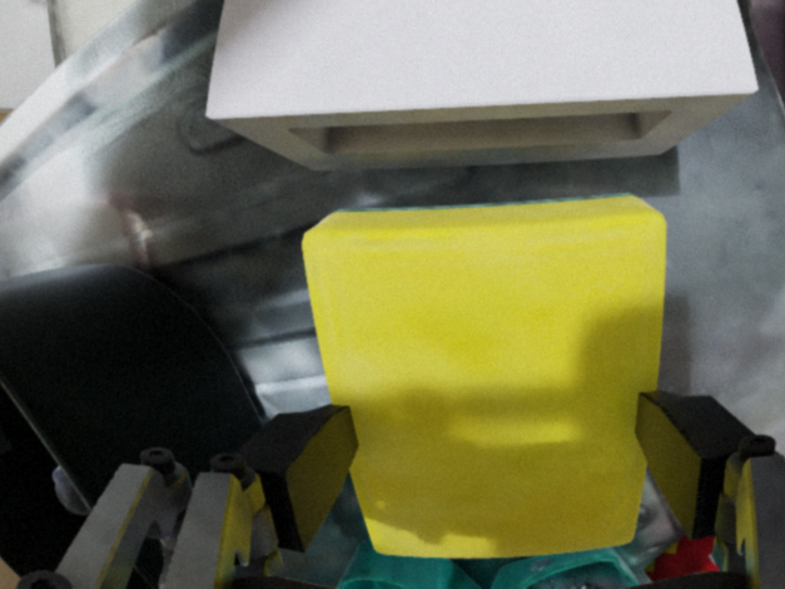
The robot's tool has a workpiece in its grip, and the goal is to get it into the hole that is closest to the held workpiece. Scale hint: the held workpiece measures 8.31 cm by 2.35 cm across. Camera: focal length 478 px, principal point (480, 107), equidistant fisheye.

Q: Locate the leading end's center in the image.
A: (482, 213)

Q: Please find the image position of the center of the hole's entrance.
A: (480, 135)

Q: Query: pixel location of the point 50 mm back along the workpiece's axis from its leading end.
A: (493, 389)

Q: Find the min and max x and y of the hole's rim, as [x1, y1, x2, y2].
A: [284, 110, 674, 154]

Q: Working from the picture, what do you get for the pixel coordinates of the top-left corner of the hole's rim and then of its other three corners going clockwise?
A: (284, 128), (674, 110), (639, 139), (326, 154)

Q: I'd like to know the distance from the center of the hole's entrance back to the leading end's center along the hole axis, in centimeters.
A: 1.87 cm

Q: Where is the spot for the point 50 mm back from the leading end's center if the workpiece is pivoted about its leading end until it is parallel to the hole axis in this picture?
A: (490, 417)

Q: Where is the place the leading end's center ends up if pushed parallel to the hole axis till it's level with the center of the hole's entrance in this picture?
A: (478, 136)

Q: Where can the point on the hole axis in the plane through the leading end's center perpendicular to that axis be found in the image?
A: (483, 213)

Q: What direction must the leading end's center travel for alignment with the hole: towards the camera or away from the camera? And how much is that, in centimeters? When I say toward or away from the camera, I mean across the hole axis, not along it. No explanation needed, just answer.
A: towards, 0.05 cm

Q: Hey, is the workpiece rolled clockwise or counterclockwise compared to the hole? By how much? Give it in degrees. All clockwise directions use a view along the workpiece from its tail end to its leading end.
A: counterclockwise, 0.3 degrees

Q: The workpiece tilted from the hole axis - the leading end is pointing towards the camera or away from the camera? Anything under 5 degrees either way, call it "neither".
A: towards

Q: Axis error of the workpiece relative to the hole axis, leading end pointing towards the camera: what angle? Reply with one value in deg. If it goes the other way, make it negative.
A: 18.7

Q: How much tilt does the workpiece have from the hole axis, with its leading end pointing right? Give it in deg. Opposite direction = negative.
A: -1.3

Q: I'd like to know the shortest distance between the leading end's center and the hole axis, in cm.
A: 0.06 cm
